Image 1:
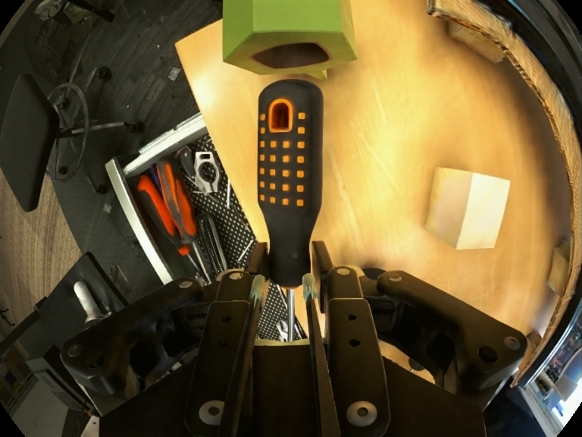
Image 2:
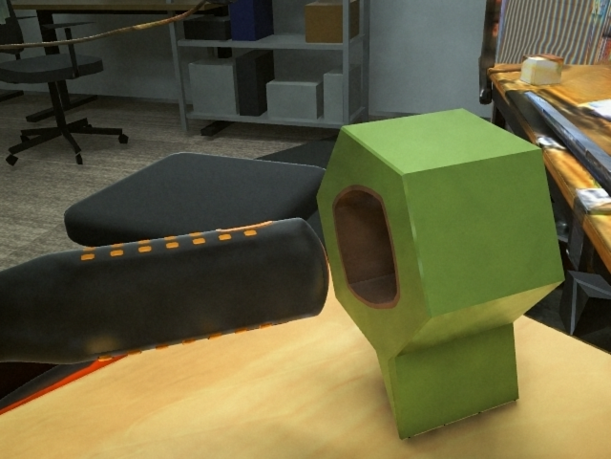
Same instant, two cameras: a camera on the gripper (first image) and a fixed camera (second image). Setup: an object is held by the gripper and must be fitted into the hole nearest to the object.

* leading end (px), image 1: (292, 79)
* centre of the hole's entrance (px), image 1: (291, 57)
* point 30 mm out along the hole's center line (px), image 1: (295, 115)
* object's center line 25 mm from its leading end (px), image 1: (292, 129)
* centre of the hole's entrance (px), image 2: (363, 246)
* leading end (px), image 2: (324, 263)
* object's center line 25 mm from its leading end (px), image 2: (233, 280)
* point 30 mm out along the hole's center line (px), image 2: (257, 270)
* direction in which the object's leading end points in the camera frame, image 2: [0.95, -0.15, 0.28]
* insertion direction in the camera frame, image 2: [0.93, -0.19, 0.33]
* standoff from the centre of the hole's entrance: 11 mm
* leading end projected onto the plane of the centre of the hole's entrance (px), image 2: (362, 255)
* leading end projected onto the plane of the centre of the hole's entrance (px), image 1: (291, 59)
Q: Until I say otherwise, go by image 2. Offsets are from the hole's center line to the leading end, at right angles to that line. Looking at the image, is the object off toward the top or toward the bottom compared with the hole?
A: It's off toward the bottom of the image.
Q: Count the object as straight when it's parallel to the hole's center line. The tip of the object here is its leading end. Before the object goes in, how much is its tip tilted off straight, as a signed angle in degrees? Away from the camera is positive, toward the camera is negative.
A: -3°
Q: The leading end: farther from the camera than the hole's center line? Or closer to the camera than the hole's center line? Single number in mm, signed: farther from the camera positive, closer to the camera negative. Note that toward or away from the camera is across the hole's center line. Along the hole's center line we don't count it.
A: 2
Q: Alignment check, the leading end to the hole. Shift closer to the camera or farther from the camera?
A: closer
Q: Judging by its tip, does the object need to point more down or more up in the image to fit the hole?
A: up
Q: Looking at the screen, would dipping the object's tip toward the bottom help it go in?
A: No
